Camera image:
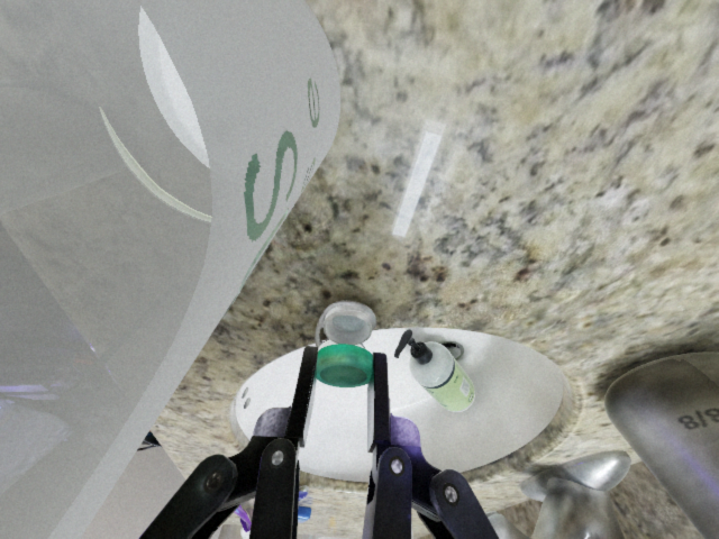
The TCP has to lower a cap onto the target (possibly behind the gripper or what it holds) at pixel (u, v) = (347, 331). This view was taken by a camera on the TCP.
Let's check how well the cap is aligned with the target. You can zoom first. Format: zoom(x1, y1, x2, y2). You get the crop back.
zoom(290, 280, 410, 400)
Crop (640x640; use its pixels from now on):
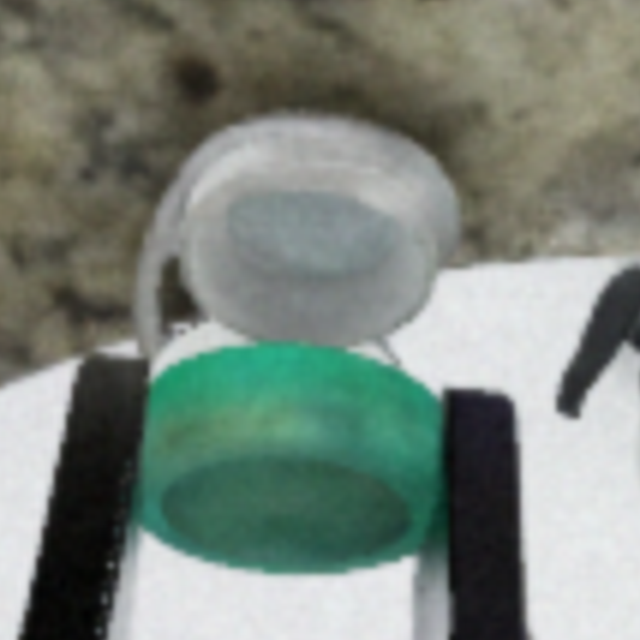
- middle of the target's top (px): (307, 273)
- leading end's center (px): (293, 422)
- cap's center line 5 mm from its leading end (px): (289, 471)
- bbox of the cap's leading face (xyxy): [138, 340, 449, 491]
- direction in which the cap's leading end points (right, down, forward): [0.03, -0.68, 0.73]
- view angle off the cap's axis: 63 degrees
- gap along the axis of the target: 12.4 mm
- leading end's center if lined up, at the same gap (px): (297, 377)
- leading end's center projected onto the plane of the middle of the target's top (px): (303, 318)

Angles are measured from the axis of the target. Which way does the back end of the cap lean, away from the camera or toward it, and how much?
Away from the camera, 7 degrees.

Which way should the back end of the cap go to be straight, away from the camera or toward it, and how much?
Toward the camera, 7 degrees.

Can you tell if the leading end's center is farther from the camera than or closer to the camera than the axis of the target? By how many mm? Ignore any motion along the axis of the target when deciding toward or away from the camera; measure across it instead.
farther, 7.3 mm
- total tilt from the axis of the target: 7 degrees
